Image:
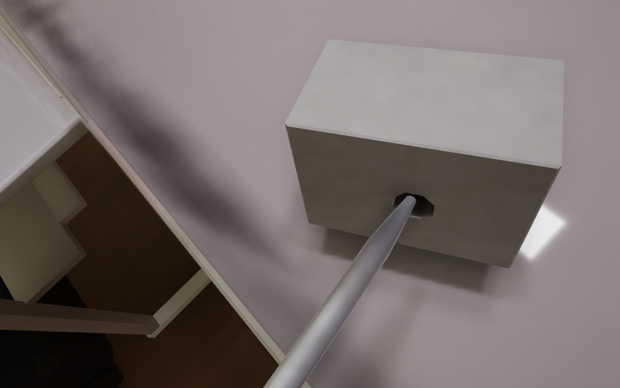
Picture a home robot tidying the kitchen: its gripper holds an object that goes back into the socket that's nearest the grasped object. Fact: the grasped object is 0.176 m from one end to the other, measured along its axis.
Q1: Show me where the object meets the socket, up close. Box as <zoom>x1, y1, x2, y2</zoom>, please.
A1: <zoom>350, 100, 540, 290</zoom>
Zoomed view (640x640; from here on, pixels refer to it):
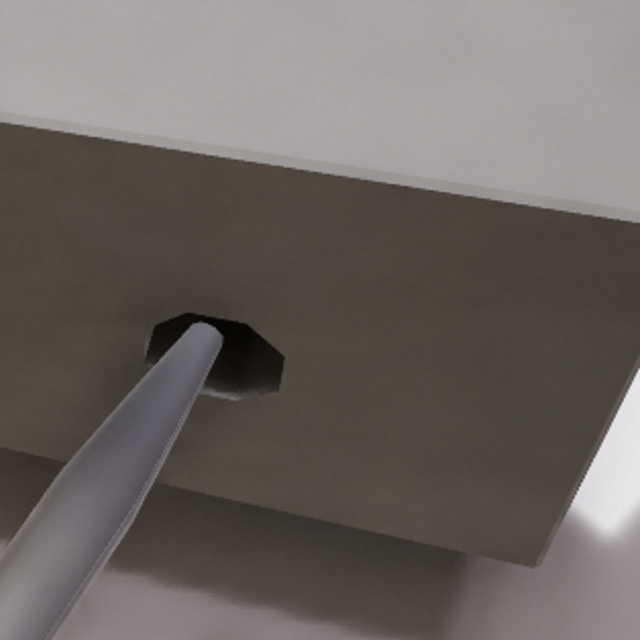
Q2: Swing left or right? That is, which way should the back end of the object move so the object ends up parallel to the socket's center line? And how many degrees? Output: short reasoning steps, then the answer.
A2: Leading end at [209, 331]
20 mm back along its center line: [81, 520]
If it were straight, that would be at [153, 548]
The difference has a component of 76.5 px left
At about 14.09 px/mm, that's 76.5 / 14.09 = 5.4 mm
Its back end leans asin(5.4 / 20) = 16° that way, so its leading end points right
=> Right, 16°
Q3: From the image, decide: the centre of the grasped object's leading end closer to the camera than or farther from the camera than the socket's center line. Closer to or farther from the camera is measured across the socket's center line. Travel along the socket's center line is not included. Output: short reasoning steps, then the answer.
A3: Leading end at [209, 331], socket at [212, 360]
Gap along the axis ≈ 4.0 mm
Pushed straight in, it lands at [219, 292]
Its miss has a component of 67.4 px closer to the camera
Scale that way ≈ 7.21 px/mm
Offset = 67.4 / 7.21 = 9.3 mm
=> Closer
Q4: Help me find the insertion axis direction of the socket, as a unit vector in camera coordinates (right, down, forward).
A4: [0.33, -0.77, 0.54]
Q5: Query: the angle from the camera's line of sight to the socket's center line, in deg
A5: 55°
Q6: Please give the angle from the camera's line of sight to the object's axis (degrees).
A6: 56°
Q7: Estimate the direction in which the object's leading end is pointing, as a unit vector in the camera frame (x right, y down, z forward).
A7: [0.57, -0.68, 0.45]
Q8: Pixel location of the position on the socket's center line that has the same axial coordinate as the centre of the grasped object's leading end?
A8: [202, 397]
